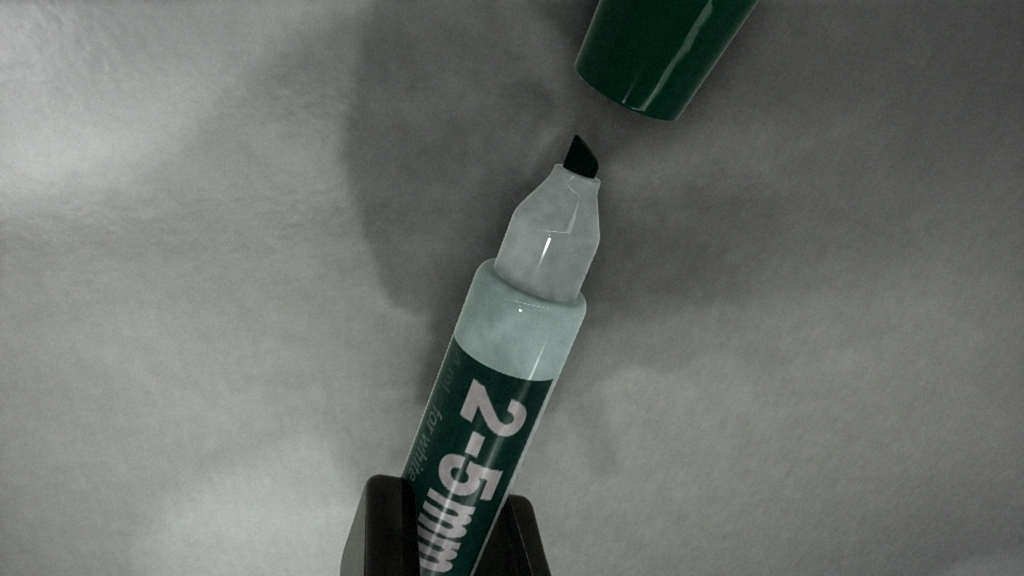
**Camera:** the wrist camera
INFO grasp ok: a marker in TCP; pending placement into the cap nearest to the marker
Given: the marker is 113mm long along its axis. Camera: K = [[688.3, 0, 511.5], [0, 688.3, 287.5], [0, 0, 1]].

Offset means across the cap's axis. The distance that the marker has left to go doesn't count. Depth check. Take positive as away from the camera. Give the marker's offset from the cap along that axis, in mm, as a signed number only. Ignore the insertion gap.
-0.9
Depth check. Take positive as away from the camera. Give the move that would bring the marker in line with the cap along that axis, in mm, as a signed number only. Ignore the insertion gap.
+0.9
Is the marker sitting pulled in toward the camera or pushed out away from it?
Pulled in toward the camera, 0.9 mm.
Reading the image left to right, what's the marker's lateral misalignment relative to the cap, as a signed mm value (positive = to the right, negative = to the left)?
-2.1 mm
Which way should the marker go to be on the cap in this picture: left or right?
right
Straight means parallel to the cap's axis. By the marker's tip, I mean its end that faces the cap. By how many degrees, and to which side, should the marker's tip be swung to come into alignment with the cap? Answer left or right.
6 degrees, right
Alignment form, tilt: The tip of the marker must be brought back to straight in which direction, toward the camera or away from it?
The tip must be brought back 13° toward the camera.
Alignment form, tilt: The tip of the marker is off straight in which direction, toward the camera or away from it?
The tip is off straight by 13° away from the camera.
